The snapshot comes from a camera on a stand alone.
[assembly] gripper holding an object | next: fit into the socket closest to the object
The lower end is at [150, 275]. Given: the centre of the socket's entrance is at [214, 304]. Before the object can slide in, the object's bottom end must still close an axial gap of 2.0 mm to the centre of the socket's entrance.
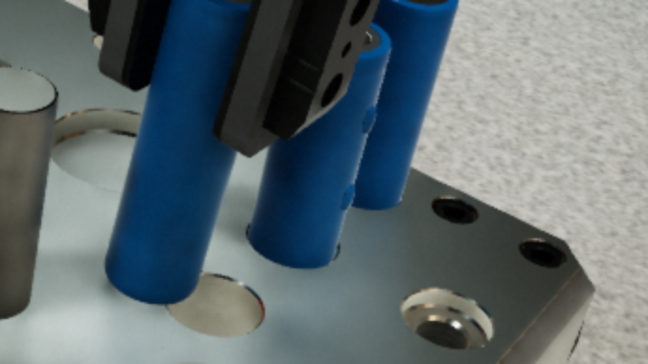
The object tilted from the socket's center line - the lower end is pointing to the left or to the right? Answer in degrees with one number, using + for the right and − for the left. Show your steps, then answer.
Lower end at [150, 275]
50 mm back along its center line: [212, 51]
If it were straight, that would be at [196, 45]
The difference has a component of 17.5 px to the right
At about 5.85 px/mm, that's 17.5 / 5.85 = 3.0 mm
Its top leans asin(3.0 / 50) = 3° that way, so its lower end points to the left
So: -3

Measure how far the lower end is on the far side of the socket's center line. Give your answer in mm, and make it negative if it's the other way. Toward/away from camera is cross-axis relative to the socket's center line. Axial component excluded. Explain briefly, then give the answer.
Lower end at [150, 275], socket at [214, 304]
Gap along the axis ≈ 2.0 mm
Pushed straight in, it lands at [148, 283]
Its miss has a component of 6.3 px further from the camera
Scale that way ≈ 3.19 px/mm
Offset = 6.3 / 3.19 = 2.0 mm
So: 2.0
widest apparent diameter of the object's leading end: 96 px
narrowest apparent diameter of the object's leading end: 58 px
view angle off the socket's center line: 53°
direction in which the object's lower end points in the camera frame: [-0.24, 0.79, 0.57]
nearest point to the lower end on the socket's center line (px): [216, 296]
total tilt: 3°
